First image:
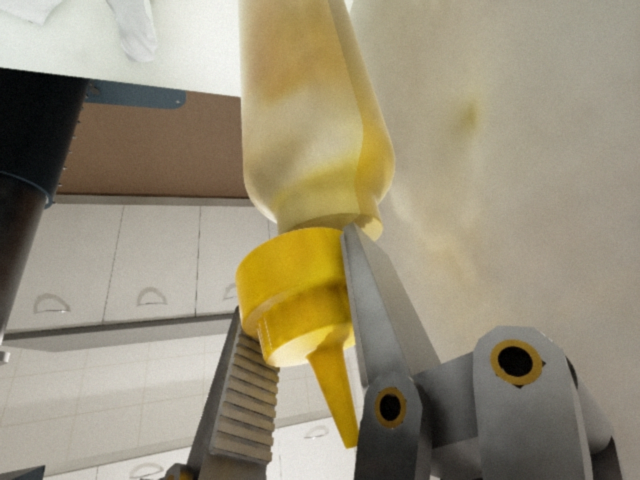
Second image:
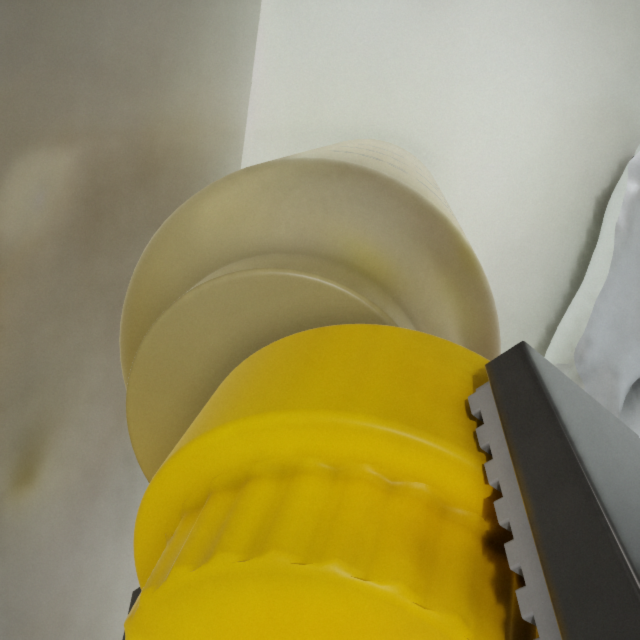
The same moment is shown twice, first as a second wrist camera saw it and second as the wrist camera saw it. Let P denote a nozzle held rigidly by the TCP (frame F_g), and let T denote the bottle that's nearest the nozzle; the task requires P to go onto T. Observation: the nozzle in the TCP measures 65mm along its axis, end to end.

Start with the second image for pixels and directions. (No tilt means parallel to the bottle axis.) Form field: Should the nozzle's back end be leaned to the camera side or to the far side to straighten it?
The back end should be leaned 13° to the camera side.
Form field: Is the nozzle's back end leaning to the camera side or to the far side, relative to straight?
The back end leans 13° to the far side.
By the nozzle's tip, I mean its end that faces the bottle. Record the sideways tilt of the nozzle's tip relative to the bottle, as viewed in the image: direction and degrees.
Right, 6°
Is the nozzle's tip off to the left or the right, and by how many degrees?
The right, 6°
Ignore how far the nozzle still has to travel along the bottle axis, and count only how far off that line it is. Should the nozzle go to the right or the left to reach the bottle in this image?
The left
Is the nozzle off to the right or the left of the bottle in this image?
The right
